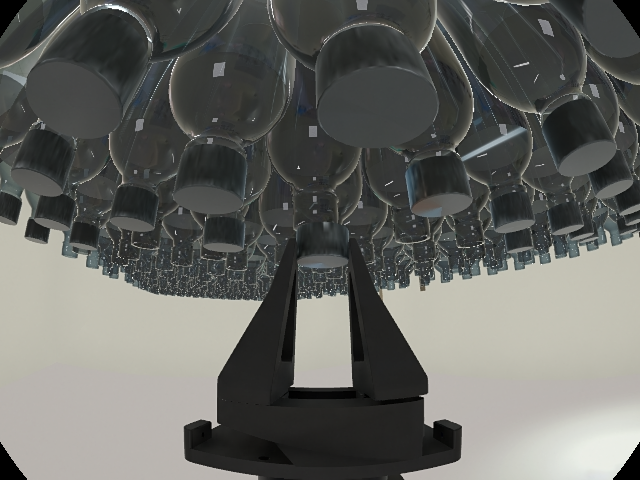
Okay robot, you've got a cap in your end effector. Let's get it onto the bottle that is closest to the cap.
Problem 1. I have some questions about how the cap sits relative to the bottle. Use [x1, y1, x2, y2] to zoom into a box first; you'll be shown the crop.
[260, 180, 370, 290]
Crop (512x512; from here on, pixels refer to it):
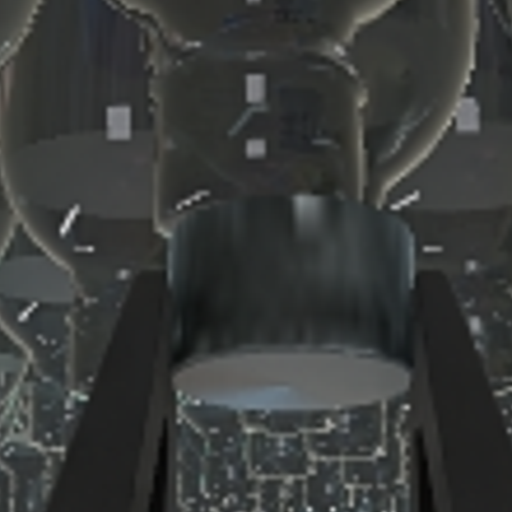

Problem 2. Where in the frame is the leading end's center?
(291, 241)

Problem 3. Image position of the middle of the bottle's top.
(259, 227)

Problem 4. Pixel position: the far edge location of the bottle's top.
(261, 255)

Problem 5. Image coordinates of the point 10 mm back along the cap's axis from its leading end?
(291, 324)

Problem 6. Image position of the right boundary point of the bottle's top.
(363, 225)

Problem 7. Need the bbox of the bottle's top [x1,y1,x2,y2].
[155, 194, 363, 255]

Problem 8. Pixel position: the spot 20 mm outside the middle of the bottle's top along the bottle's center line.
(262, 395)

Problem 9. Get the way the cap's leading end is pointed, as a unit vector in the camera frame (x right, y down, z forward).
[0.00, -0.94, 0.33]

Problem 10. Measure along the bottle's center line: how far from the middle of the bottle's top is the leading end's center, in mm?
2.4 mm

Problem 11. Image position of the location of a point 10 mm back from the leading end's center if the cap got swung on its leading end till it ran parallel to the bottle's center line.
(293, 326)

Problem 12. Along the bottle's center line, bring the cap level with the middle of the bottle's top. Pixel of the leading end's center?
(290, 222)

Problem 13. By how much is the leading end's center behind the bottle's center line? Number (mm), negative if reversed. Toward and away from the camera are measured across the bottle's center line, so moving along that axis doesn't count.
-1.6

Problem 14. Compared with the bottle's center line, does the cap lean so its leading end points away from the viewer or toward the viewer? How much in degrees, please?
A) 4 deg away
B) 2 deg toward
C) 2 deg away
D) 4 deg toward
A
